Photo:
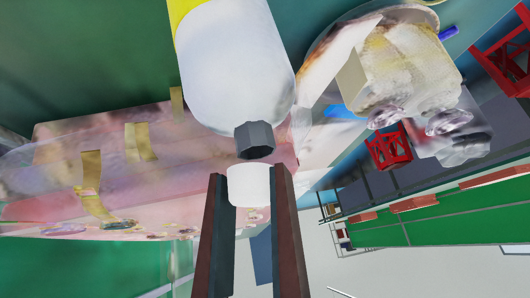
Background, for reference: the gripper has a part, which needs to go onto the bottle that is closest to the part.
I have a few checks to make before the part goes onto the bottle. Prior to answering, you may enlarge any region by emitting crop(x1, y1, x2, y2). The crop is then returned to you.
crop(200, 110, 310, 220)
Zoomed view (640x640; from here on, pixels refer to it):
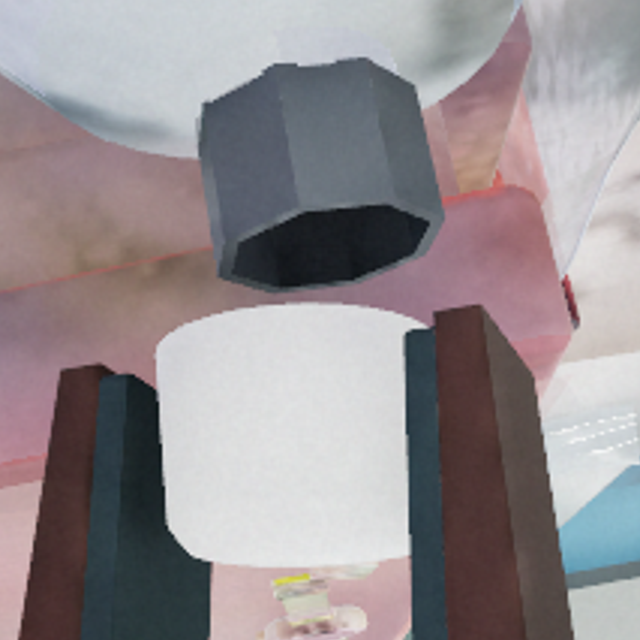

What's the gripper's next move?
Swing the part's back end 8° right, pivoting on its leading end. Shift the part 4.9 mm right and 4.3 mm closer to the camera. Then push it straight on.
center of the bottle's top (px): (329, 249)
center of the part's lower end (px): (298, 352)
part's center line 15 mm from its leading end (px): (303, 503)
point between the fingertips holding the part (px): (301, 395)
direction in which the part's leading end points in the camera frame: [-0.05, -0.92, 0.39]
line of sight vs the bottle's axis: 68°
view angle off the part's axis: 72°

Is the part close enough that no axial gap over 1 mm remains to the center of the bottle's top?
no
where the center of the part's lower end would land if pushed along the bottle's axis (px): (284, 273)
